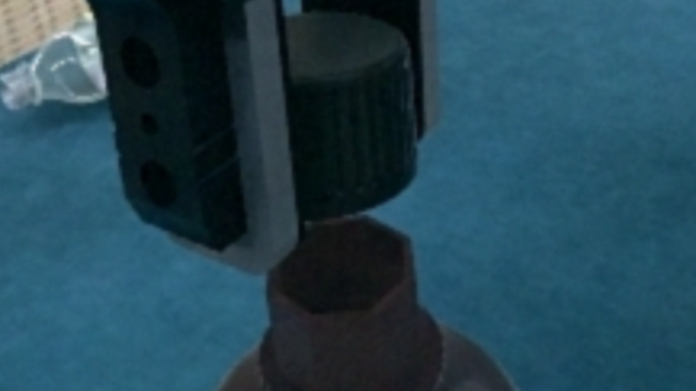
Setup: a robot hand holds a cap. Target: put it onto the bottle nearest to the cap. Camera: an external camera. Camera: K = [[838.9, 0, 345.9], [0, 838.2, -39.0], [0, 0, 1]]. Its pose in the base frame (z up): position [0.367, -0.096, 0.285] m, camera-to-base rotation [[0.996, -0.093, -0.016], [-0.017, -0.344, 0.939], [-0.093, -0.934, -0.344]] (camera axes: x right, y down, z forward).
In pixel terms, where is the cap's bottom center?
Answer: [316, 165]
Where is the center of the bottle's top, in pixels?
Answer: [339, 263]
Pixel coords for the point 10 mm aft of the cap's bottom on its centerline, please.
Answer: [310, 104]
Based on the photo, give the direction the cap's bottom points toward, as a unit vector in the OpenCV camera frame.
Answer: [0.08, 0.96, 0.27]
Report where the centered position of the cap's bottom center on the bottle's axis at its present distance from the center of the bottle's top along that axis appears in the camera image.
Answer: [327, 158]
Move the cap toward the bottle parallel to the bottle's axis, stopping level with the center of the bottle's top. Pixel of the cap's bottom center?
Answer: [329, 270]
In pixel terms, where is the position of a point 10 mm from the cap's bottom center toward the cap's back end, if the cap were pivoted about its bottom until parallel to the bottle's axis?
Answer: [308, 107]
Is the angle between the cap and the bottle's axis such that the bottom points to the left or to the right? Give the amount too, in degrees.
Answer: 1.3° left
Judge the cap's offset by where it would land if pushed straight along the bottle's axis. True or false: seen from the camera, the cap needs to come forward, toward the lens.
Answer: False
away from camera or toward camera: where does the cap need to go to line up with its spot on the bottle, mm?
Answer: away from camera, 1.4 mm
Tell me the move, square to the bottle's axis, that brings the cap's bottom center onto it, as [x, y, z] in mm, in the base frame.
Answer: [1.7, 1.5, 0.0]
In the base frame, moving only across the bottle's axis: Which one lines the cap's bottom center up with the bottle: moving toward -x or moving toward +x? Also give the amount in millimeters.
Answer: 1.7 mm +x
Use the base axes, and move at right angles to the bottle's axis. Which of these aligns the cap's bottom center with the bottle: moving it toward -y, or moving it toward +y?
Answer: +y
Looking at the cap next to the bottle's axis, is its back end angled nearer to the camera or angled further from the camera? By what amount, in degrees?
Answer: 4.4° further
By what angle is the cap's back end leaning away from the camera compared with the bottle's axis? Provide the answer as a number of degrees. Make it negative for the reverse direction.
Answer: 4.4
